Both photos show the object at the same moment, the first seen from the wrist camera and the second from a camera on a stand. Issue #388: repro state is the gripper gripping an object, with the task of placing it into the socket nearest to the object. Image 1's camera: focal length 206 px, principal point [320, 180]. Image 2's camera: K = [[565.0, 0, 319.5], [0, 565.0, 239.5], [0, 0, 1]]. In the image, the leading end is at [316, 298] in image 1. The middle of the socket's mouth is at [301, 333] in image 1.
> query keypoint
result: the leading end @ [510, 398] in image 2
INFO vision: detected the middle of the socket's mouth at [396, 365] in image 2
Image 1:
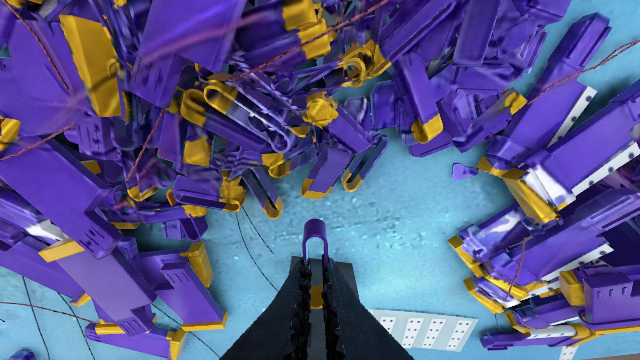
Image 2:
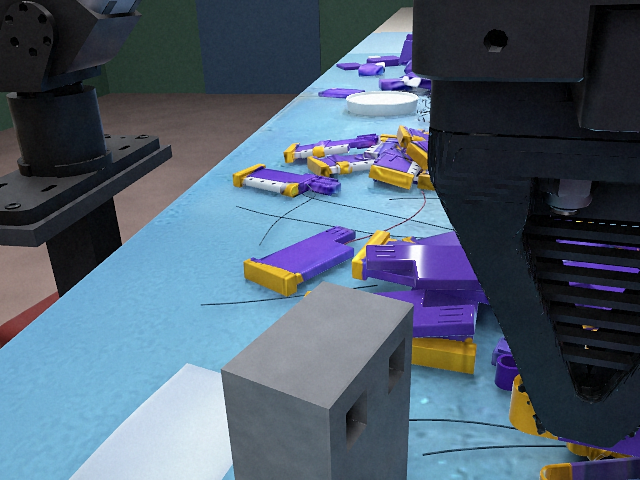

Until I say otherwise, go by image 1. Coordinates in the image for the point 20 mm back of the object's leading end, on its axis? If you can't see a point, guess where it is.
[315, 265]

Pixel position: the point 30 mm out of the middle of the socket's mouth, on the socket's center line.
[309, 293]

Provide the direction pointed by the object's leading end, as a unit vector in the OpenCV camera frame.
[0.01, 0.93, 0.37]

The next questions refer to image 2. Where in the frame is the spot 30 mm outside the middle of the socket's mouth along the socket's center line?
[508, 400]

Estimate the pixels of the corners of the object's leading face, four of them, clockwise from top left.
[514, 371], [512, 389], [507, 426], [509, 407]

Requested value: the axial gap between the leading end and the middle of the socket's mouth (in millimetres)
31.0

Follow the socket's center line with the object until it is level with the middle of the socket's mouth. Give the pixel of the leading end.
[392, 362]

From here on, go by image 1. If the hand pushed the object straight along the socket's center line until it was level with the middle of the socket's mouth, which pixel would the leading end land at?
[306, 339]

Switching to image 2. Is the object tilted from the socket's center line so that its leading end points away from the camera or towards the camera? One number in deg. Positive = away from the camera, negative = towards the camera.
-8

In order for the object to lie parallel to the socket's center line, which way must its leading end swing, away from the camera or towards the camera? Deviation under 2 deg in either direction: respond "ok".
away

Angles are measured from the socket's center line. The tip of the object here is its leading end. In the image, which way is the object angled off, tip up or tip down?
Tip down

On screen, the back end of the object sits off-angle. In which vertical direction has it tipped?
Up

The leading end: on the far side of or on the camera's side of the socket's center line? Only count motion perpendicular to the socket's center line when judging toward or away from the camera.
camera's side

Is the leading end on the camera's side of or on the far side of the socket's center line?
camera's side

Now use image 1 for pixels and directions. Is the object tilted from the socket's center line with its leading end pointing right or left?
right
